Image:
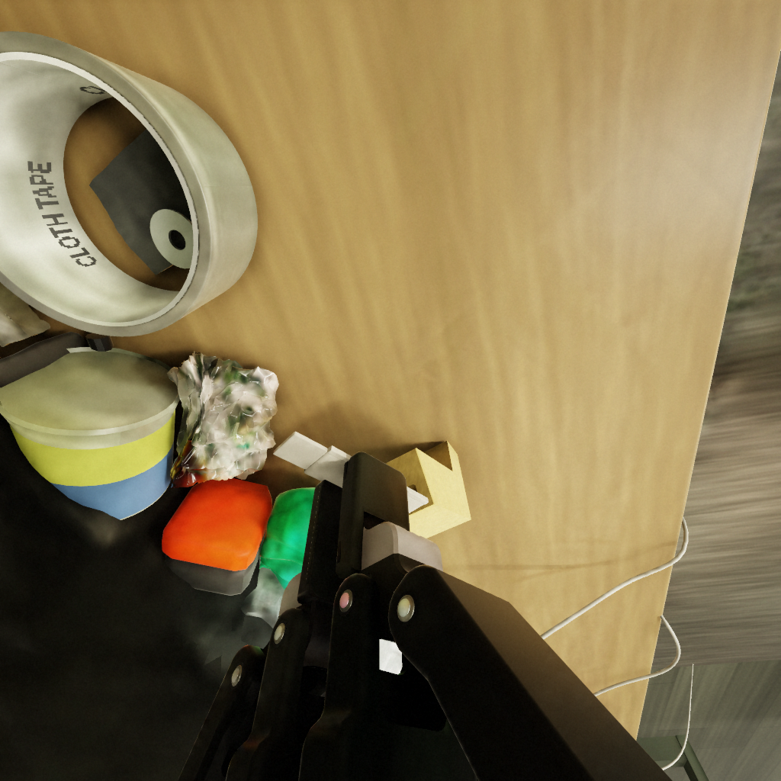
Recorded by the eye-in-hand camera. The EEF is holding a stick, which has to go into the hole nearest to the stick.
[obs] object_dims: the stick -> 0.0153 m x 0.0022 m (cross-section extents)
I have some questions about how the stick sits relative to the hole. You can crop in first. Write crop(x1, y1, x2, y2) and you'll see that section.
crop(250, 370, 500, 620)
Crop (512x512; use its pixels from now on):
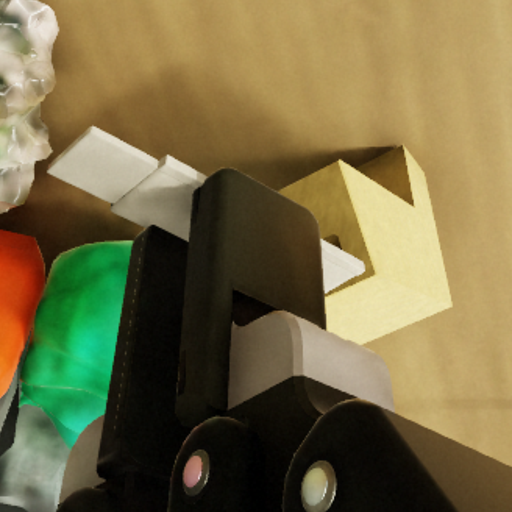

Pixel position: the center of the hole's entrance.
(304,258)

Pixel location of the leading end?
(334,284)

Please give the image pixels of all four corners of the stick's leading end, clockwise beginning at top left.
(304,296), (364,260), (366,271), (305,307)

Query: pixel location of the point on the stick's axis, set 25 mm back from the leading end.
(228,230)

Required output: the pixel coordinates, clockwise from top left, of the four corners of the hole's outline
(267,265), (336,232), (342,251), (272,284)

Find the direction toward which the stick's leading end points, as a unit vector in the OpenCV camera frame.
[0.73, 0.51, 0.46]

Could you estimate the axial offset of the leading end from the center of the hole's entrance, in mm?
14.6

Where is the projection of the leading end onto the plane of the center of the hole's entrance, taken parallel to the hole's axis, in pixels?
(367,296)

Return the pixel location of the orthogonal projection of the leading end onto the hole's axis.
(268,244)

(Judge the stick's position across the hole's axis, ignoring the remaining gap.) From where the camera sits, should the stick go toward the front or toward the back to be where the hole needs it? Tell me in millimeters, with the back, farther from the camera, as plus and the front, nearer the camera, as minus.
+16.3 mm

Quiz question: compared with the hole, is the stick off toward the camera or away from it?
Toward it

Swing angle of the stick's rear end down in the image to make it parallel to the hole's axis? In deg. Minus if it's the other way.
5

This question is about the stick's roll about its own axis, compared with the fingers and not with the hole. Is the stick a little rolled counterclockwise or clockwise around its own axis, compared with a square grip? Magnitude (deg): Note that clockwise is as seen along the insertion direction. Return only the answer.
1° counterclockwise

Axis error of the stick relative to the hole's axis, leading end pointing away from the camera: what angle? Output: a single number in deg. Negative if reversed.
-22
